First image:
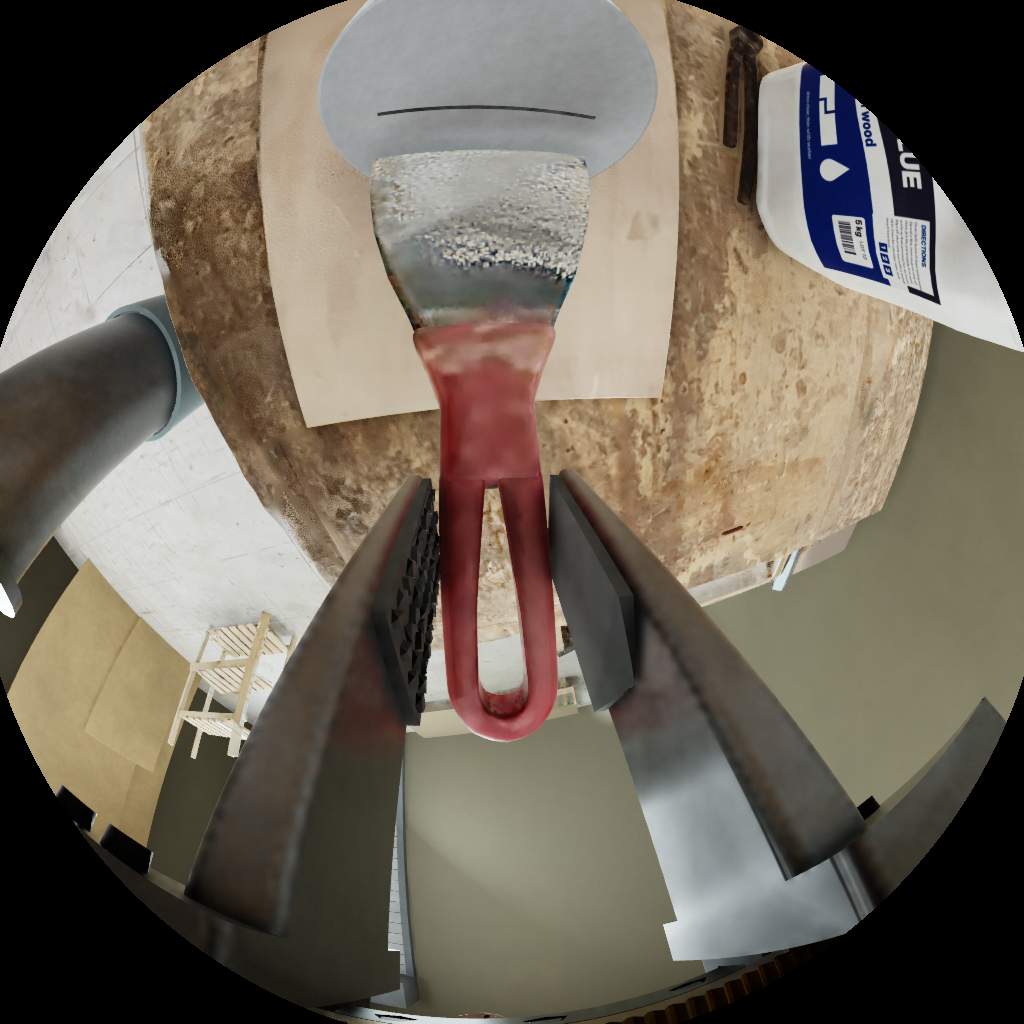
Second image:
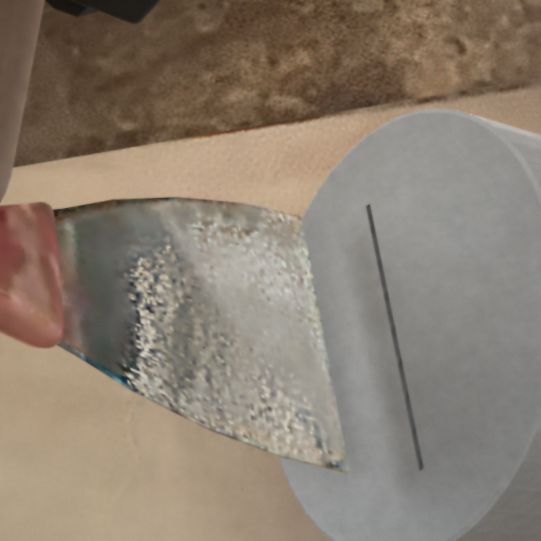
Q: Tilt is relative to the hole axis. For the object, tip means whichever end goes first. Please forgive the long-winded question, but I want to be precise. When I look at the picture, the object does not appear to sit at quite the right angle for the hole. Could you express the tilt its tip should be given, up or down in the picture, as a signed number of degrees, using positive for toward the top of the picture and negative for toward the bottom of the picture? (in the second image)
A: +3°

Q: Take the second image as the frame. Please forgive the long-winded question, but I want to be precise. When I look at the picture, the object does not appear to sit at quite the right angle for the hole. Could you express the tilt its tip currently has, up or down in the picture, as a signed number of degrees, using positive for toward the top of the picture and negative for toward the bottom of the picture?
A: -3°

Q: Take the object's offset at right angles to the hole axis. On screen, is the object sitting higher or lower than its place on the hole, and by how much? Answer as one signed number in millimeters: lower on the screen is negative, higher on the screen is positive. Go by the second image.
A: -5.3 mm

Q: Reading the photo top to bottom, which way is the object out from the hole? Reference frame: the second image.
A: Toward the bottom

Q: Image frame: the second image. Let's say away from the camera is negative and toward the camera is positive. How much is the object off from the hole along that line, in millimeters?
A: -13.2 mm

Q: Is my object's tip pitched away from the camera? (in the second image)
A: Yes.

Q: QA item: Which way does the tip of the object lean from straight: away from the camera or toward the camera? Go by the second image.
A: The tip leans 3° away from the camera.

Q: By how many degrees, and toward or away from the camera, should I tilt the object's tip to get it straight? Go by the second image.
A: 3 degrees, toward the camera.
